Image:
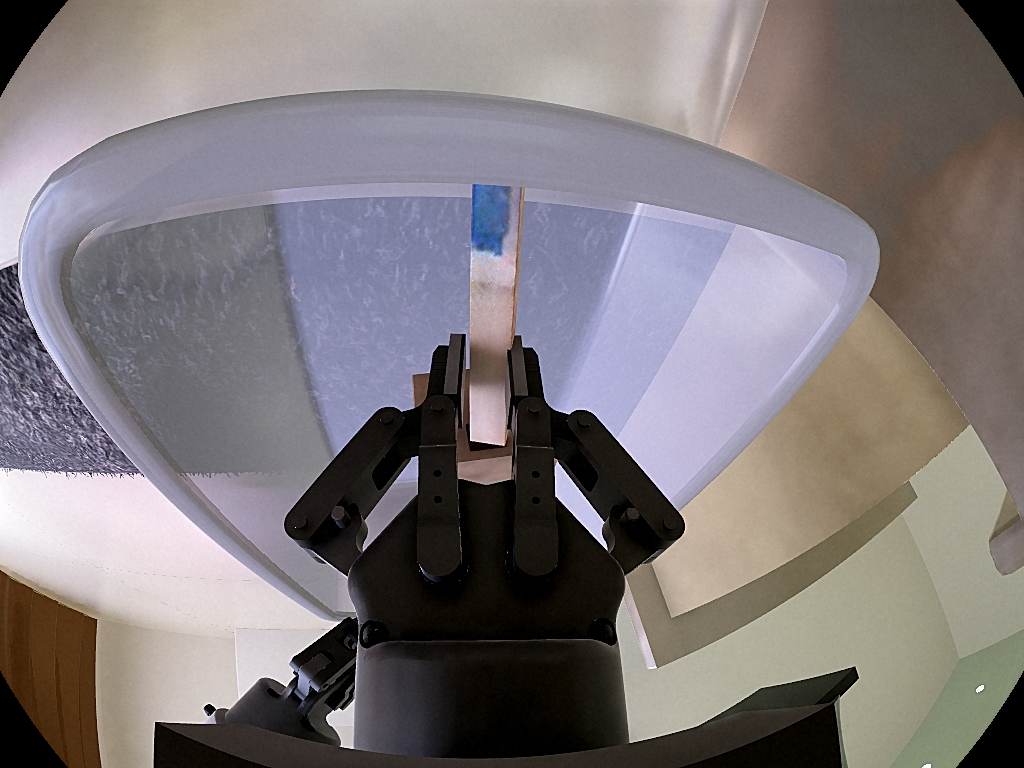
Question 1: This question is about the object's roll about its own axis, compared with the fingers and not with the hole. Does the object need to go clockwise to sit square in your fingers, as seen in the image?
No
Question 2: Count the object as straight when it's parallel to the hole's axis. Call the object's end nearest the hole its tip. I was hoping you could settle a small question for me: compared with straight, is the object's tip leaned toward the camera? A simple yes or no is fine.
Yes
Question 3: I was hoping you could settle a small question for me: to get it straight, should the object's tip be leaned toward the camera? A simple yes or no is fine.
No
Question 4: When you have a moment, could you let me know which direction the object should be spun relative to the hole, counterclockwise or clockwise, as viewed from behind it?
Counterclockwise
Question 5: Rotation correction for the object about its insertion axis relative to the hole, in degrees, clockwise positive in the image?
-21
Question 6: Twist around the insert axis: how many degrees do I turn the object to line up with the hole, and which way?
21°, counterclockwise
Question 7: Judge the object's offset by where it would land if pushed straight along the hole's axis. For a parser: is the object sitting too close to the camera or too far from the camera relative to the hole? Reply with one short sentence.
It is too close to the camera.
